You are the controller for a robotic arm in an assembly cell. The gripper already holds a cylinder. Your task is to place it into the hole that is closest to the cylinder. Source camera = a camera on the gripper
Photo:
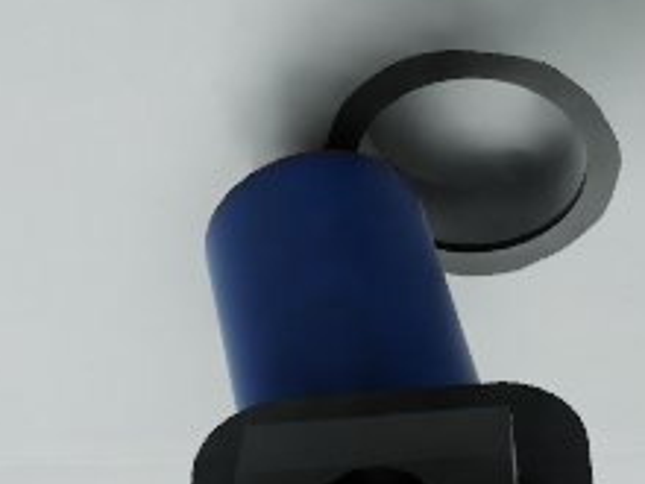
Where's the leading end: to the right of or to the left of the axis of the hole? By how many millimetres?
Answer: 11.4 mm left
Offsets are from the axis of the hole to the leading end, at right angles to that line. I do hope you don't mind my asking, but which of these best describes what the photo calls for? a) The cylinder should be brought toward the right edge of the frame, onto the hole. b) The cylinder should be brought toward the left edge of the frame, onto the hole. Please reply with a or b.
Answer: a
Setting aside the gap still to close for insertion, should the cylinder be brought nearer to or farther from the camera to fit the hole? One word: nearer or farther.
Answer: nearer
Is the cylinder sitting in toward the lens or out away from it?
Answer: out
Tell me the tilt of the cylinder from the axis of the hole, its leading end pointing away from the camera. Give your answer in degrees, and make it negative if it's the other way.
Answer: 2
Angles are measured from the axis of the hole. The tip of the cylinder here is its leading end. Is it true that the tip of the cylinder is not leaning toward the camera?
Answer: Yes
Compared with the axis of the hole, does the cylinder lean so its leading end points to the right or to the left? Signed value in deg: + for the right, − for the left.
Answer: -13
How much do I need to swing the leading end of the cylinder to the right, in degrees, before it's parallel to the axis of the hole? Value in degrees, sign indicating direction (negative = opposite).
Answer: 13
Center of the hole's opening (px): (470, 169)
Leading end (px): (313, 233)
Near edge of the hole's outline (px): (478, 77)
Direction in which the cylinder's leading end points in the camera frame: [-0.15, -0.66, 0.73]
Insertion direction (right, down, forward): [0.08, -0.70, 0.71]
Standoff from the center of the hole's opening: 5.7 mm
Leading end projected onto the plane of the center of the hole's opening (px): (318, 181)
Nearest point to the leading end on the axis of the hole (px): (470, 221)
